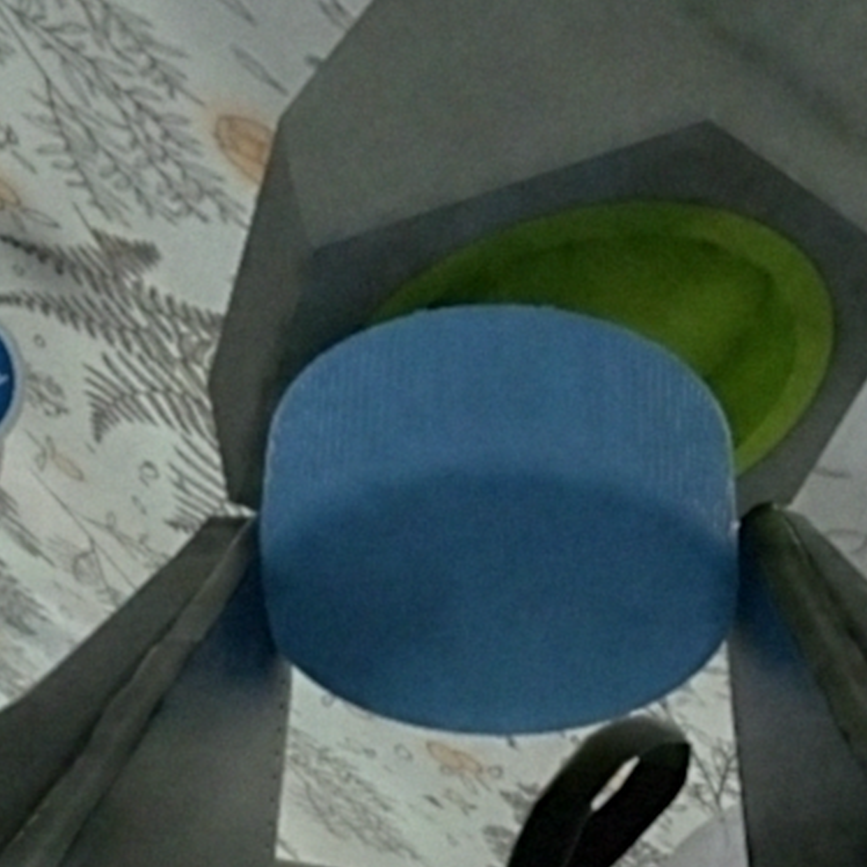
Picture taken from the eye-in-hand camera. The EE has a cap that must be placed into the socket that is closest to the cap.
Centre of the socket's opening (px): (581, 392)
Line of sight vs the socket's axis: 52°
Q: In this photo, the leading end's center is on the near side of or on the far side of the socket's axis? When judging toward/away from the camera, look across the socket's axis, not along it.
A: Near side
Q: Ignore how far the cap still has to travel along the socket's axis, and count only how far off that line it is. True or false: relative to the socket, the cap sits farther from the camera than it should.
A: False
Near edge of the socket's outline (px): (541, 246)
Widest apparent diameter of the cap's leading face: 461 px
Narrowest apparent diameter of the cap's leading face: 286 px
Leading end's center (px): (500, 456)
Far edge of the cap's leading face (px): (541, 586)
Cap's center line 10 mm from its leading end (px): (498, 572)
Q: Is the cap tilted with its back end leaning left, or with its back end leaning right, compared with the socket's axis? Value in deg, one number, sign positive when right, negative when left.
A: -13
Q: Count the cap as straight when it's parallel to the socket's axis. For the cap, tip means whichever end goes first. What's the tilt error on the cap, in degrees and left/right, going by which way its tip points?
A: 13° right
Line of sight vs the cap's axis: 52°
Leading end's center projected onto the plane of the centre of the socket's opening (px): (466, 336)
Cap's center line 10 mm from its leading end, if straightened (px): (532, 570)
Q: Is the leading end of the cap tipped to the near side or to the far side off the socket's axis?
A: Far side
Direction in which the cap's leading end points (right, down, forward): [0.00, -0.79, 0.62]
